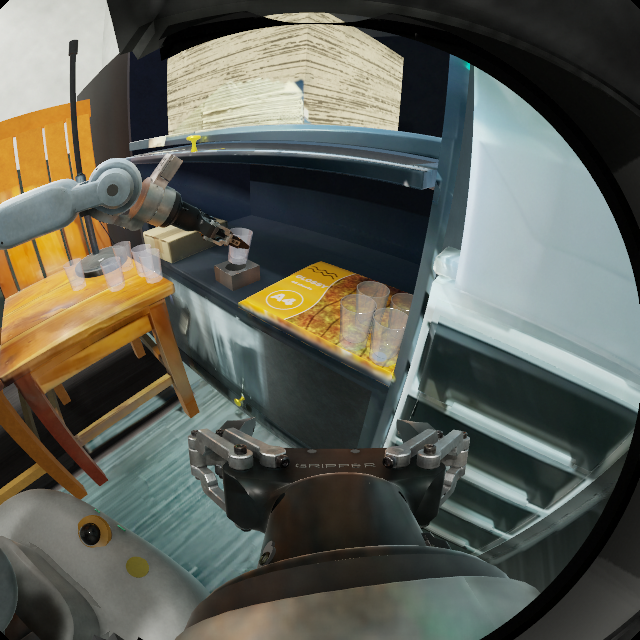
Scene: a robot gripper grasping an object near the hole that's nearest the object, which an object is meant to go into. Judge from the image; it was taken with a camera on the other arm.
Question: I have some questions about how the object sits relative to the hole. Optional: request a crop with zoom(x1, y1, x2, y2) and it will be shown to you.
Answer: zoom(200, 200, 300, 300)
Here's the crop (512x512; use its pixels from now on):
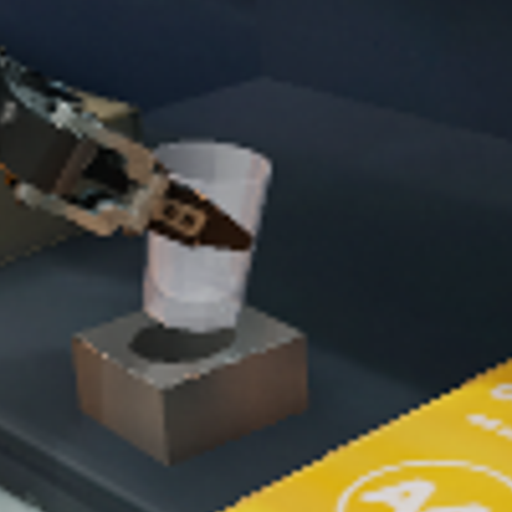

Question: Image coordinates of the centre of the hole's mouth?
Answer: (183, 339)

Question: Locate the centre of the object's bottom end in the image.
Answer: (192, 312)

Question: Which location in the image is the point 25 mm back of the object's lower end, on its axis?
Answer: (198, 259)

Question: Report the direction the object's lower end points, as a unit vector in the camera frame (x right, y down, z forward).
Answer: [-0.22, 0.81, 0.55]

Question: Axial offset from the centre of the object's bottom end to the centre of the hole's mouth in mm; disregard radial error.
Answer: 3.1 mm

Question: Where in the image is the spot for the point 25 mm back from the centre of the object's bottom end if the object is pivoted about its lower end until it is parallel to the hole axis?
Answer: (188, 259)

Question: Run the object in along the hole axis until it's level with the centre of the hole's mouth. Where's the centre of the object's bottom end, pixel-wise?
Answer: (193, 319)

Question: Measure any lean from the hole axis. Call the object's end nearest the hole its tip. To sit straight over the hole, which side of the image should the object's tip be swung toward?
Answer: Right

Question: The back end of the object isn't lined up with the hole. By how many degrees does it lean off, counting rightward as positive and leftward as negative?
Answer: +10°

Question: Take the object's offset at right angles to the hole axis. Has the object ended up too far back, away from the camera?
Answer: Yes

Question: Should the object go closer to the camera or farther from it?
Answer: Closer
